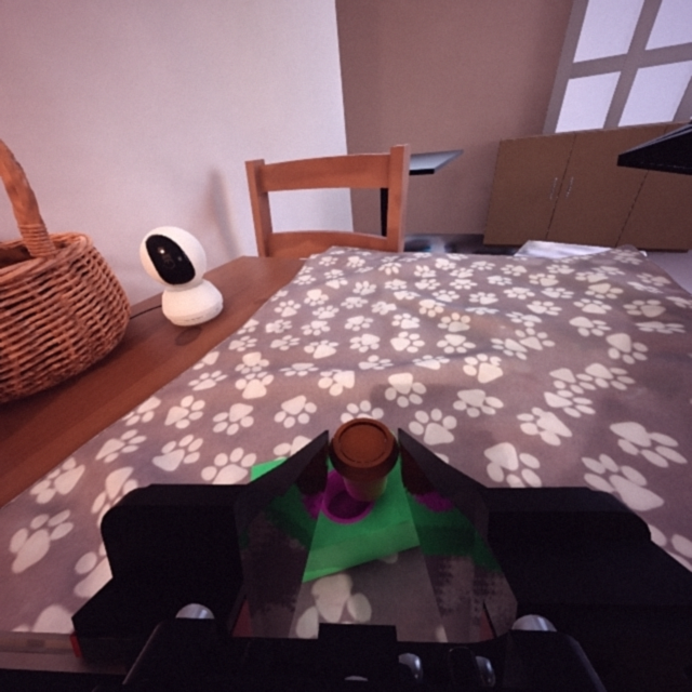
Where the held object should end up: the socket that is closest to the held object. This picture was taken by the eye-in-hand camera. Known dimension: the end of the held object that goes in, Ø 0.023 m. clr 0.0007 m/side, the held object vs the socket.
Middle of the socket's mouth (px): [346, 492]
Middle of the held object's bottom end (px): [365, 483]
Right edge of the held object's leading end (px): [385, 480]
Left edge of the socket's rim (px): [321, 496]
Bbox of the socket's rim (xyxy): [321, 469, 371, 518]
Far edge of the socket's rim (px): [344, 469]
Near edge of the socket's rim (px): [349, 518]
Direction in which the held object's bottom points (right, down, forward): [0.08, 0.83, 0.55]
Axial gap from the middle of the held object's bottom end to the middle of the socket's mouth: 2 mm
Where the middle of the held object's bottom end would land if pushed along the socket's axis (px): [366, 485]
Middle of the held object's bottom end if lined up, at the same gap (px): [346, 490]
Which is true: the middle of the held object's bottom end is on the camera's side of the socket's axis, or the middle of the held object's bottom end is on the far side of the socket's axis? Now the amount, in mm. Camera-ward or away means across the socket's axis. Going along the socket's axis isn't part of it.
2 mm to the far side
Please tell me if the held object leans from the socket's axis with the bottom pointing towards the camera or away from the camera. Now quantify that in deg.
1° towards
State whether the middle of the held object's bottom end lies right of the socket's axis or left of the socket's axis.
Right
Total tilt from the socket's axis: 2°
